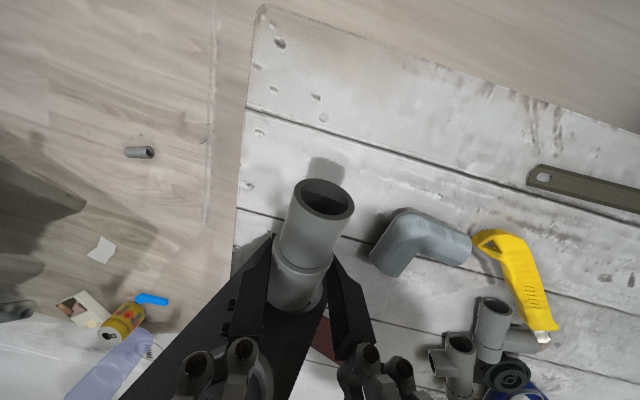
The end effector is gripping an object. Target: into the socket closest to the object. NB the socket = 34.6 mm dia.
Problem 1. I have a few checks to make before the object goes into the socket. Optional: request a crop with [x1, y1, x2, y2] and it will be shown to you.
[160, 140, 410, 390]
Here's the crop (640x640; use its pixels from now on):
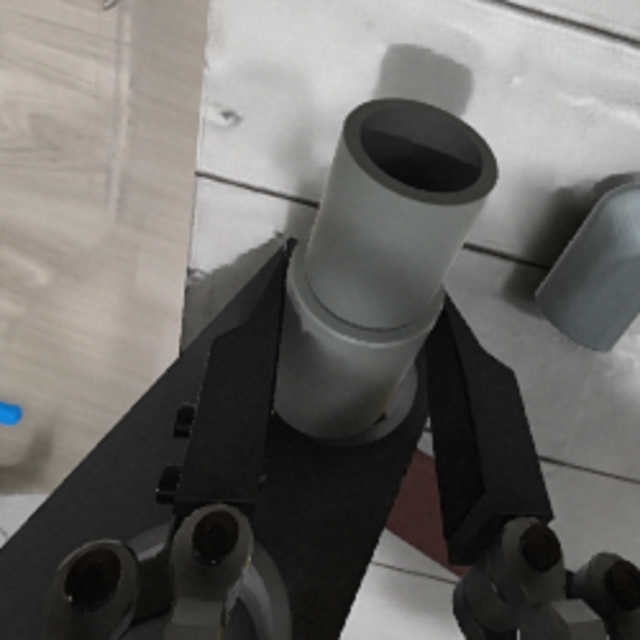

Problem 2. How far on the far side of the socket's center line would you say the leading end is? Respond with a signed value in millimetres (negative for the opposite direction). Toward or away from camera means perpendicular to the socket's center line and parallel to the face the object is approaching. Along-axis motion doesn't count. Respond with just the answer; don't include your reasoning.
-6

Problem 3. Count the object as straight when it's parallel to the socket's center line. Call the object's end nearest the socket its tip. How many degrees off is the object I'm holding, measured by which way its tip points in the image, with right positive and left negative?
-2°

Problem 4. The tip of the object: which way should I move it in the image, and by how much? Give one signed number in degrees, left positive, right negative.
-2°
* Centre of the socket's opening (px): (343, 368)
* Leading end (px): (329, 371)
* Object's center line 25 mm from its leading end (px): (352, 316)
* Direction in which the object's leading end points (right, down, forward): [-0.30, 0.74, 0.60]
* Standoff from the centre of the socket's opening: 5 mm
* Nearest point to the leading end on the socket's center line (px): (347, 356)
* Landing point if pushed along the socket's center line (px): (326, 382)
